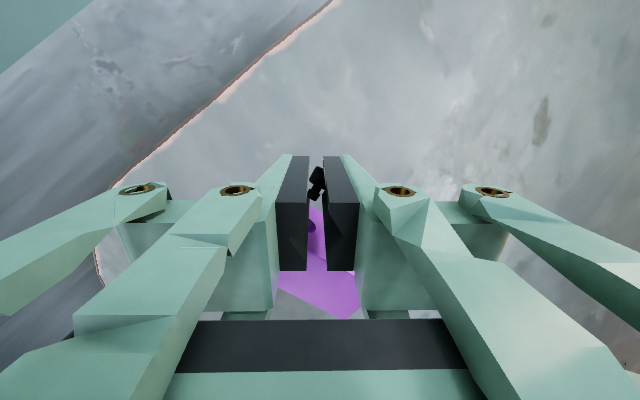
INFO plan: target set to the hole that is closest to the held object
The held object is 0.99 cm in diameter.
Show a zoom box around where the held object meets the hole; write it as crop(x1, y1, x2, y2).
crop(260, 160, 360, 260)
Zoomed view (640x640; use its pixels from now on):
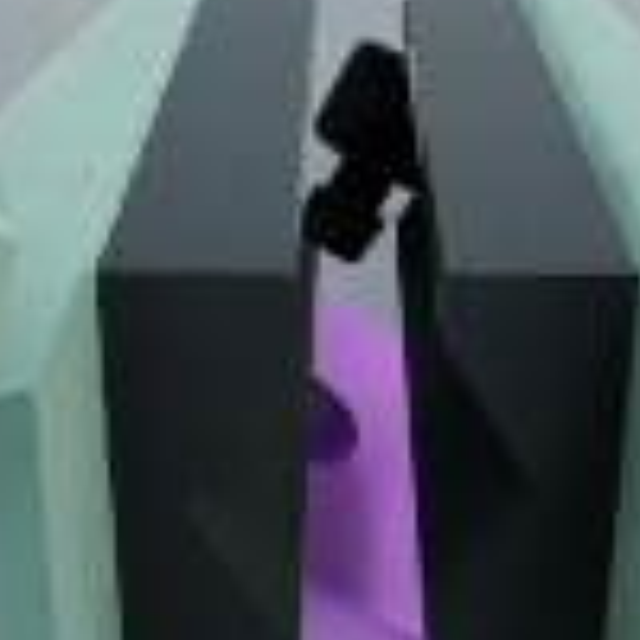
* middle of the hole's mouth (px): (296, 409)
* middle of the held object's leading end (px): (325, 249)
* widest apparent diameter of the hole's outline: 145 px
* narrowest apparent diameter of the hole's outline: 82 px
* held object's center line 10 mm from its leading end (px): (394, 123)
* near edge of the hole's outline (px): (273, 446)
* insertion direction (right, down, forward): [-0.51, 0.73, 0.46]
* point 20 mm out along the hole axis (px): (438, 208)
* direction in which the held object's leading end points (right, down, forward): [-0.48, 0.87, 0.08]
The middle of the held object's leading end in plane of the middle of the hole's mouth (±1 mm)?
no
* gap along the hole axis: 13 mm
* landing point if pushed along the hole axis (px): (242, 374)
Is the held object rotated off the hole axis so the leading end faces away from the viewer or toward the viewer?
toward
